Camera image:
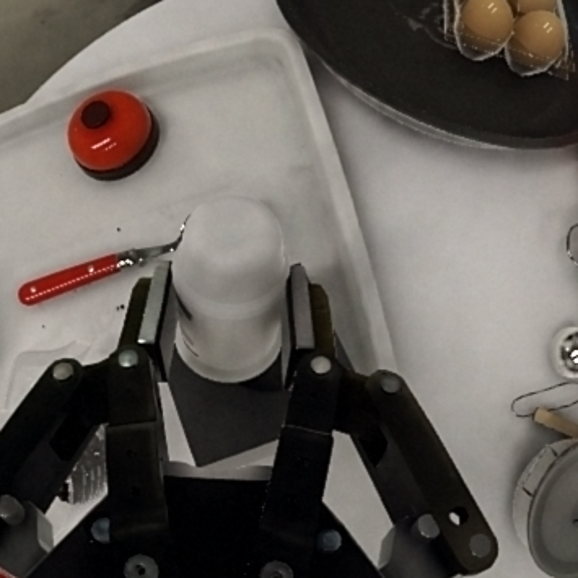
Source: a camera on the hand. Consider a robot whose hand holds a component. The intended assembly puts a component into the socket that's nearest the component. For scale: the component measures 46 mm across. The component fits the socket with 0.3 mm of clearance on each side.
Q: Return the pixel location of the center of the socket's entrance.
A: [266, 346]
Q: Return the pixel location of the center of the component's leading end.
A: [228, 330]
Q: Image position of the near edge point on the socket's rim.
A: [262, 392]
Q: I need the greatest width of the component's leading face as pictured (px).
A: 109
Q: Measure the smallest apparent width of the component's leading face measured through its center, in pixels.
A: 97
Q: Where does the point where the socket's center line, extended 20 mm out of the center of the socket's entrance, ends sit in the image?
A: [270, 328]
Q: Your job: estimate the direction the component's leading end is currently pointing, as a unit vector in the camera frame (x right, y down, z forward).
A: [-0.05, 0.45, 0.89]
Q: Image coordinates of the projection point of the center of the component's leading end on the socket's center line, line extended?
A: [271, 320]
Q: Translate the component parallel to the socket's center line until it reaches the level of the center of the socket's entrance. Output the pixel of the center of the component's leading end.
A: [228, 355]
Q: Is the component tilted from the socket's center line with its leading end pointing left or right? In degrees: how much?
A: 0°
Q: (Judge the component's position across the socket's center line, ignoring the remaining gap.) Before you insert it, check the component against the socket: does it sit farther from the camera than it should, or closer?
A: Closer
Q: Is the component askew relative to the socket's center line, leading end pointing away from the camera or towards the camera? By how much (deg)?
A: 1° towards
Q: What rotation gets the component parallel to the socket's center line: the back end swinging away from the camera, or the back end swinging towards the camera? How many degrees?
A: 1° towards
